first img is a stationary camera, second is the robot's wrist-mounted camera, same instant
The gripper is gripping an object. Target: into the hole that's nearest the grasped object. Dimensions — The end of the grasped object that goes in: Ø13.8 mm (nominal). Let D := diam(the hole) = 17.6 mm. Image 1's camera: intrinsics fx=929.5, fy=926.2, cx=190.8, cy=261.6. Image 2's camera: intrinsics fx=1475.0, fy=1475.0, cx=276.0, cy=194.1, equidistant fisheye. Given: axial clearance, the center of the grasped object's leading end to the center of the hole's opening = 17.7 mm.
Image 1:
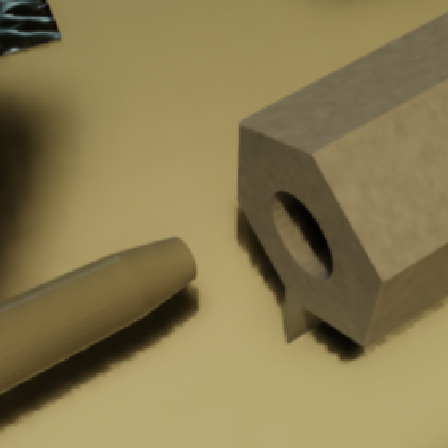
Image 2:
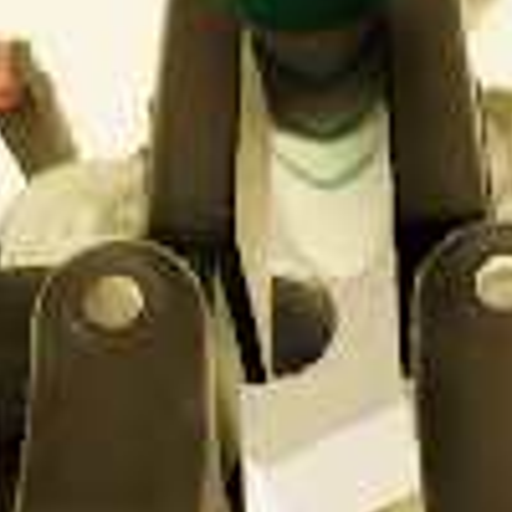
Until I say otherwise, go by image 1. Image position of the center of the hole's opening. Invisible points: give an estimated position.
(301, 235)

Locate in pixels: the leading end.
(185, 257)

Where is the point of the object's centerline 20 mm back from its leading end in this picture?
(86, 305)

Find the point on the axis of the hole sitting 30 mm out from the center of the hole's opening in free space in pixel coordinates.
(155, 320)

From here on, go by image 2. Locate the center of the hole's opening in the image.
(275, 319)

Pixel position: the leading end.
(341, 248)

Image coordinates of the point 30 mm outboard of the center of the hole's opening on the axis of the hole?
(254, 243)

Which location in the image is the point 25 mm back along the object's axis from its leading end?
(334, 187)

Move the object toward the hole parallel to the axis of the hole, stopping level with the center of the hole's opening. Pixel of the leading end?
(347, 293)

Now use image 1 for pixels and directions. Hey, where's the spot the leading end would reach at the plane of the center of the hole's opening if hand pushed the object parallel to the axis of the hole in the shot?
(265, 212)

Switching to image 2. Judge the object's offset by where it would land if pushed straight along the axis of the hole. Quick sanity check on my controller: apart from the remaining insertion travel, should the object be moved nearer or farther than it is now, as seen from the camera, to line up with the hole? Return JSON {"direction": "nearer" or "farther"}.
{"direction": "nearer"}

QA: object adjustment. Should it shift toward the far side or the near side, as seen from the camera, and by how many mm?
Near side, 2 mm

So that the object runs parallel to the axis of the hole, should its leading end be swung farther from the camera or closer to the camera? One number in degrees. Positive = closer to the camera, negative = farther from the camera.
5

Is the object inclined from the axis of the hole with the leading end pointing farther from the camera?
yes

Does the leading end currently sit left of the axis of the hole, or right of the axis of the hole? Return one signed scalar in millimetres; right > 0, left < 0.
11

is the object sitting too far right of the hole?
yes

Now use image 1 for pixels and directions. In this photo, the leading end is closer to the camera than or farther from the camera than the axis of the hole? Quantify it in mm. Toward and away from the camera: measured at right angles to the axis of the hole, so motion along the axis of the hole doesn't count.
9 mm farther

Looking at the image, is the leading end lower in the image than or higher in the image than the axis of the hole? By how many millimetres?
7 mm higher

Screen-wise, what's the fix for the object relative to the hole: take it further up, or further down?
Take it further down on the screen.

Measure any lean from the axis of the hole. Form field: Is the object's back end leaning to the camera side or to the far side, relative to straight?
The back end leans 4° to the camera side.

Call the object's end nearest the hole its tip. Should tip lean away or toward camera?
toward
